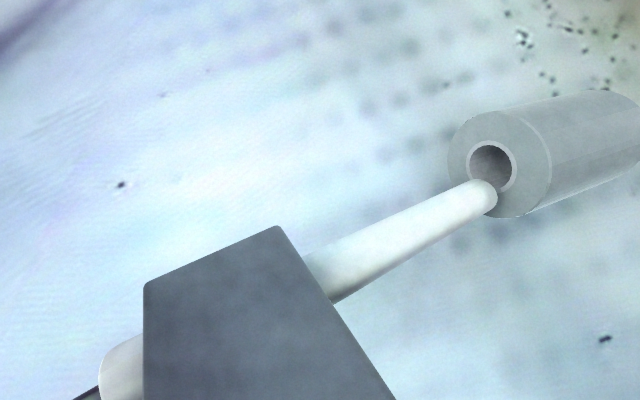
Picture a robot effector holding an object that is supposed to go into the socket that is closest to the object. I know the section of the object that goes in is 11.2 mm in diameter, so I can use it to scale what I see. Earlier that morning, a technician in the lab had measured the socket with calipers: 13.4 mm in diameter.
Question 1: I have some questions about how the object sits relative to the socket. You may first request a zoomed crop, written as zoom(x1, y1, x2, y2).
zoom(350, 100, 560, 310)
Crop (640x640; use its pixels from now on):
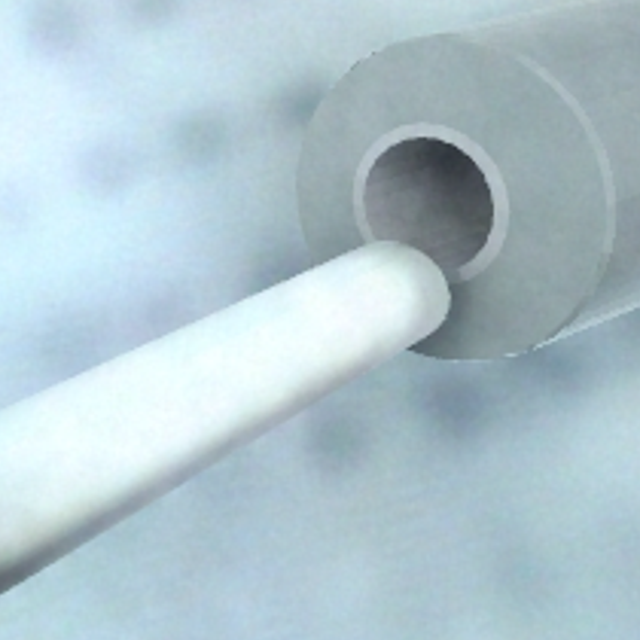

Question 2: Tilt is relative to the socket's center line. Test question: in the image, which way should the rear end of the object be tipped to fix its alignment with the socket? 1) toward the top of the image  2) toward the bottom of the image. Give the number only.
1

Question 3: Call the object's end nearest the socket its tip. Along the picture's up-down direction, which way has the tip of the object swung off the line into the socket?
Upward

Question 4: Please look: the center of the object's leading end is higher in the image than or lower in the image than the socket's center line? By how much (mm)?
Lower, 7 mm

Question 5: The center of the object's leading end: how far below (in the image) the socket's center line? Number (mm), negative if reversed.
+7

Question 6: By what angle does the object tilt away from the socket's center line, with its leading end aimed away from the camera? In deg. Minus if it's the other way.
+1

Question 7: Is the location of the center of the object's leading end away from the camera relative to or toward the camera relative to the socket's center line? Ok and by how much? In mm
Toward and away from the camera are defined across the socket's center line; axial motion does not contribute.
Away, 2 mm
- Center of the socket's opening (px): (423, 206)
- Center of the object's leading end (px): (405, 284)
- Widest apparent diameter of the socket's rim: 140 px
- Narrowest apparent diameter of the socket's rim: 126 px
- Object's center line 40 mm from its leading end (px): (71, 463)
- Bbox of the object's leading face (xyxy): [358, 236, 457, 331]
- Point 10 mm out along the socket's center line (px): (345, 230)
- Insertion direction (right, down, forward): [0.92, -0.26, 0.30]
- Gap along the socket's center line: 4 mm
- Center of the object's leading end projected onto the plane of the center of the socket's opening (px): (436, 273)
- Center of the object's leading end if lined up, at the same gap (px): (392, 215)
